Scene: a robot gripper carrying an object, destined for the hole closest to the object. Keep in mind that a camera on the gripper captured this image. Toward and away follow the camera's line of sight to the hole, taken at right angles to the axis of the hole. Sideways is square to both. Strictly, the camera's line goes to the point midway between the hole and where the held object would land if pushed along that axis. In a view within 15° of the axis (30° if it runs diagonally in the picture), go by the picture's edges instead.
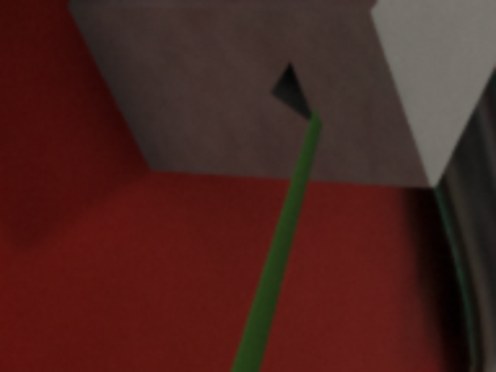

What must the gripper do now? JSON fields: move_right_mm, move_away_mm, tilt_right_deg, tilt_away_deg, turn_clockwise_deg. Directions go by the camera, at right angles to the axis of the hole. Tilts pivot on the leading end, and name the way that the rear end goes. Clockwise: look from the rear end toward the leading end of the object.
{"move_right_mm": -2.8, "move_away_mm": 3.7, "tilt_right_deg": -9, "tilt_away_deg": 8, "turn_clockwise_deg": 0}
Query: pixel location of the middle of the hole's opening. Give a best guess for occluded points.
x=286, y=93
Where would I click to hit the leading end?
x=315, y=115
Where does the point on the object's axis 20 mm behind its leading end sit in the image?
x=261, y=300
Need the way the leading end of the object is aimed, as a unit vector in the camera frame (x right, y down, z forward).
[0.12, -0.78, 0.61]
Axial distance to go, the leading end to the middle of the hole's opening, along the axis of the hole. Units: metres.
0.0035 m
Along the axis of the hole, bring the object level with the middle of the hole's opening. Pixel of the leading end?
x=332, y=85
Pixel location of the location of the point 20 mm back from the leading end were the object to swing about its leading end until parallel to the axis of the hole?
x=210, y=302
